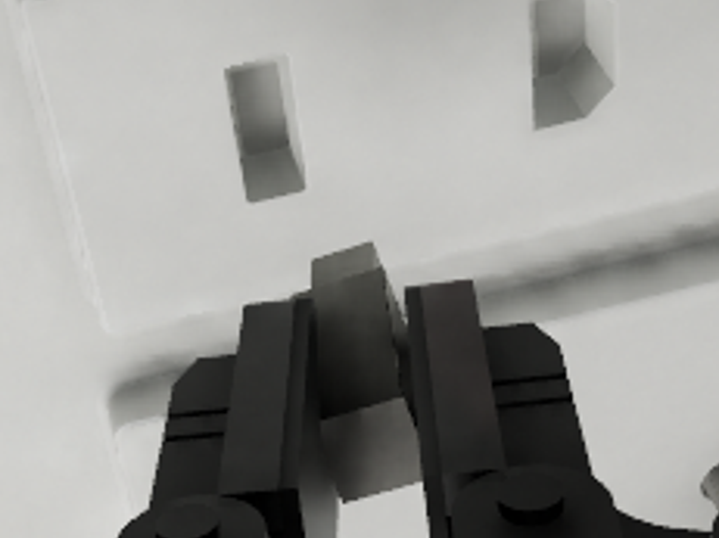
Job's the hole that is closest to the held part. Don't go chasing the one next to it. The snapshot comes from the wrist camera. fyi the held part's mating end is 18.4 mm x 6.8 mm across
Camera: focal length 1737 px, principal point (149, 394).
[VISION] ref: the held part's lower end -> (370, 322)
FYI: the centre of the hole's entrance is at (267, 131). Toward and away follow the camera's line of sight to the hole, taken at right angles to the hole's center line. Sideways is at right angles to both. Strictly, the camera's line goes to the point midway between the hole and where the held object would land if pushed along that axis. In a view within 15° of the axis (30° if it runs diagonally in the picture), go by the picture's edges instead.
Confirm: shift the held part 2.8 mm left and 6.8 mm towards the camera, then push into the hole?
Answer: No. Swing the held part's rear end 10.1 degrees right and 14.4 degrees away from the camera, pivoting on its leading end. Twist it 12.2 degrees clockwise, as seen from its rear end. Then make that move, and push it straight in.

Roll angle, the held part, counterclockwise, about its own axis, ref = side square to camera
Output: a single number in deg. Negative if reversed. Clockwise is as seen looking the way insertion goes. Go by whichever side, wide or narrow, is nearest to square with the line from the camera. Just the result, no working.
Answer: 18.1

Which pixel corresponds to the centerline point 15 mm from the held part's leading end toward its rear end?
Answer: (371, 394)

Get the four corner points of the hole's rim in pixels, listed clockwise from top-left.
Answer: (224, 69), (288, 53), (308, 190), (247, 204)

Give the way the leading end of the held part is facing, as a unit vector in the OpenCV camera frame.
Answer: [0.10, -0.52, 0.85]

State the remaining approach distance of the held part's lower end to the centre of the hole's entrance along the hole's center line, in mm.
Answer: 30.6 mm

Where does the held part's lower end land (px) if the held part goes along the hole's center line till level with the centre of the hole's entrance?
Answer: (306, 166)
